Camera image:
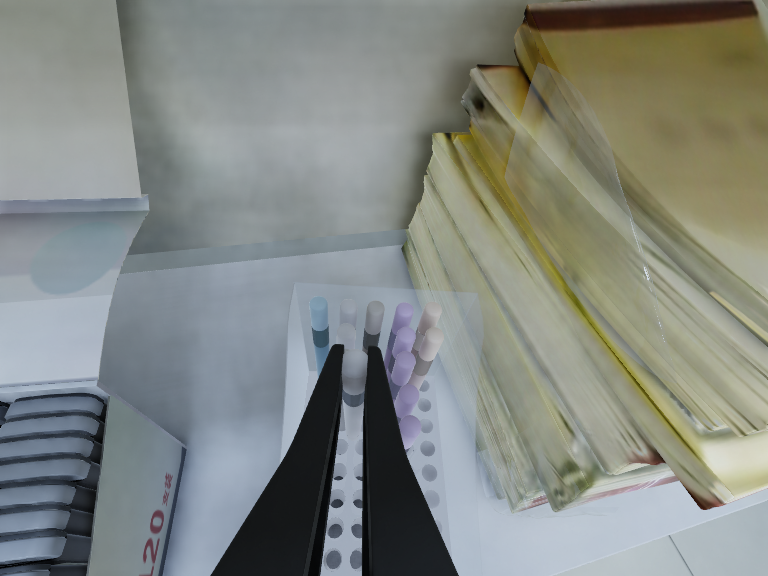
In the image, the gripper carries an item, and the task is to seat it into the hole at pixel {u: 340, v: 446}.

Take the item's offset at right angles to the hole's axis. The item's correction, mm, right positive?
-7.3 mm

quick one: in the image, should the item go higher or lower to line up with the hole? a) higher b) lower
b

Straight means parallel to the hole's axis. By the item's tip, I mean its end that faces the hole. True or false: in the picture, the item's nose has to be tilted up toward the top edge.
False
